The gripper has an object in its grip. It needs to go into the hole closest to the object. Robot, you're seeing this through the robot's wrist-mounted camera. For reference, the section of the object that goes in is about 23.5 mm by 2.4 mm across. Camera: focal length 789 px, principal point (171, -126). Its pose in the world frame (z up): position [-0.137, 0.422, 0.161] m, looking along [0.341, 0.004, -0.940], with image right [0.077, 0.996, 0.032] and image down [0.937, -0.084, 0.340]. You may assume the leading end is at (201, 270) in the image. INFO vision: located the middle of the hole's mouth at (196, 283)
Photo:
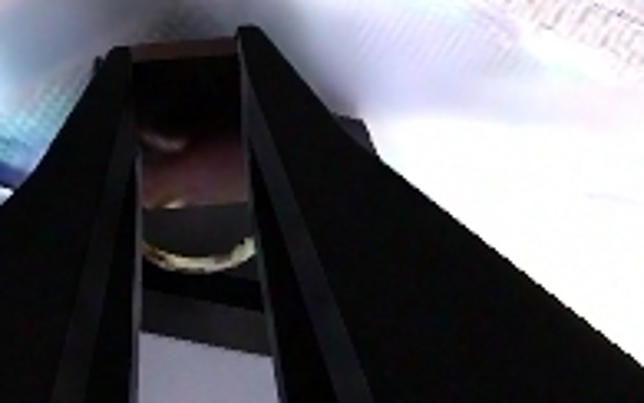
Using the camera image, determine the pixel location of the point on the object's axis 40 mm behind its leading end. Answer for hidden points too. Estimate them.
(187, 86)

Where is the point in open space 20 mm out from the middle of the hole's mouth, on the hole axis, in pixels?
(233, 189)

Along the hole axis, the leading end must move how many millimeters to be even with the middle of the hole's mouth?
3.0 mm

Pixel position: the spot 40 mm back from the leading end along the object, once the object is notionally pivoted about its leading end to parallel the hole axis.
(282, 69)

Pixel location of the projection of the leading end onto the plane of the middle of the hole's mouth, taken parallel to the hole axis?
(196, 284)

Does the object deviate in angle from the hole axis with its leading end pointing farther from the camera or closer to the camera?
farther

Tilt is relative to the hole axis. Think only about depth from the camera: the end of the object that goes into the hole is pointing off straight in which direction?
Away from the camera

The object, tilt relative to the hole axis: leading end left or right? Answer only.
right

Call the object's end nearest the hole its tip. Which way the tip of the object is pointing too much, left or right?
It points too much to the right.

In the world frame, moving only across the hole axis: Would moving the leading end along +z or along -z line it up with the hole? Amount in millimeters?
-z, 0.1 mm

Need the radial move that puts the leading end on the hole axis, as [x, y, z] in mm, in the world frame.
[0.0, 0.0, -0.1]

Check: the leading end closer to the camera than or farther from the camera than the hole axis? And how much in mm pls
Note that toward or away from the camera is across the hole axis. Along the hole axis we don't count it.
closer, 0.1 mm

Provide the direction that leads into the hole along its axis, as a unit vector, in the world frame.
[0.93, -0.36, 0.00]

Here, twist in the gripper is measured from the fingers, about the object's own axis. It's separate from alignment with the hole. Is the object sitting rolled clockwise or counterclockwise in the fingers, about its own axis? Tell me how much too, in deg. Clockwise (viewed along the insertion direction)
counterclockwise, 1°

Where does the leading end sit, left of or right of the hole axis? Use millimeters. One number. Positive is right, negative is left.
0.1
